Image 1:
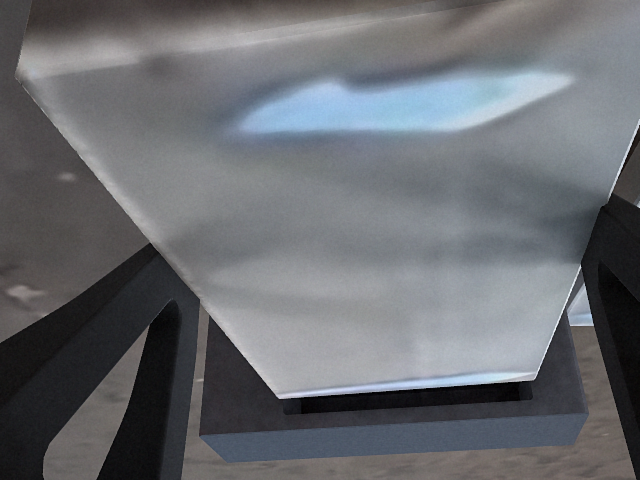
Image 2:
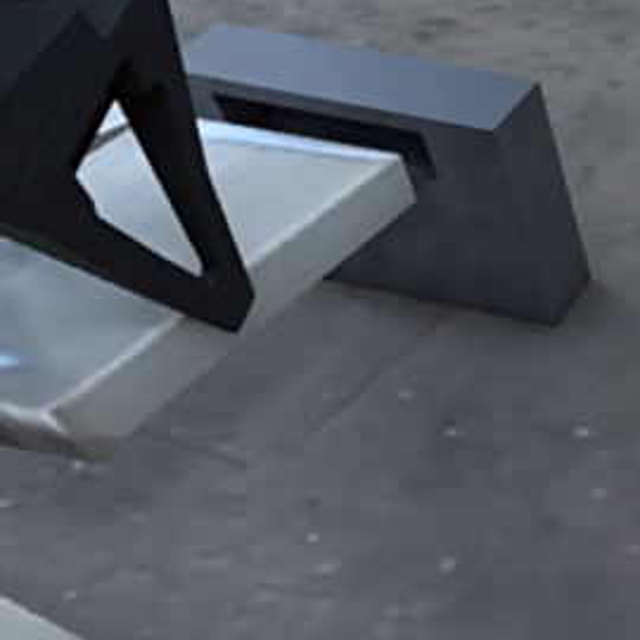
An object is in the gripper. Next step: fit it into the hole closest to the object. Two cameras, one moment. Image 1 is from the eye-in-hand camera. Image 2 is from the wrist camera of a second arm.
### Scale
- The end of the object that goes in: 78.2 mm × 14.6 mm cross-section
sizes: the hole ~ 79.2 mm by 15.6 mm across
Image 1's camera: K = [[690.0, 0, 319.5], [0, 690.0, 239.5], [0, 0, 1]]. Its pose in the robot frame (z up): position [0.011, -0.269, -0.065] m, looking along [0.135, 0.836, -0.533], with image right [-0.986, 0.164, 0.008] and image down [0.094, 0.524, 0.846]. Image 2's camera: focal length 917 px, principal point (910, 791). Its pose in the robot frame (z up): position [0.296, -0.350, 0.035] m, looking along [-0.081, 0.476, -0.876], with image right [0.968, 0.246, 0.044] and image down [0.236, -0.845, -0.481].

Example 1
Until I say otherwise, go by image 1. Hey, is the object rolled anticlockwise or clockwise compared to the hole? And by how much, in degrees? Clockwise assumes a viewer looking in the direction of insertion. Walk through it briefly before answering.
Across its leading end, its midline runs from (277, 376) to (529, 358)
Matched to the hole, that would run from (277, 376) to (529, 358)
So it's rolled about 0°
Answer: 0°
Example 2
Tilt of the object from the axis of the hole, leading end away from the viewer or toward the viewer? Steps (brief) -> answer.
Leading end at (400, 367)
50 mm back along its center line: (387, 308)
If it were straight, that would be at (386, 292)
The difference has a component of 15.3 px toward the viewer
At about 3.64 px/mm, that's 15.3 / 3.64 = 4.2 mm
Its back end leans asin(4.2 / 50) = 5° that way, so its leading end points away from the viewer
Answer: Away
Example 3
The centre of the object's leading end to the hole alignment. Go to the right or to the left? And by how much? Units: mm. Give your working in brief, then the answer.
Leading end at (400, 367), hole at (403, 384)
Gap along the axis ≈ 13.2 mm
Pushed straight in, it lands at (403, 382)
Its miss has a component of 0.2 px to the left
Scale that way ≈ 3.1 px/mm
Offset = 0.2 / 3.1 = 0.1 mm
Answer: 0.1 mm right
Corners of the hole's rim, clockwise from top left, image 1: (284, 369), (525, 352), (533, 399), (283, 415)
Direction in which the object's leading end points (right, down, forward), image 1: [0.17, 0.45, 0.88]
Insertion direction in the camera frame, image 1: [0.16, 0.52, 0.84]
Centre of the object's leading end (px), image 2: (305, 158)
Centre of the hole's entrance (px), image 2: (325, 137)
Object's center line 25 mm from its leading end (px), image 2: (260, 190)
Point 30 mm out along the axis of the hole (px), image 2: (276, 182)
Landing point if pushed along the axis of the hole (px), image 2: (326, 138)
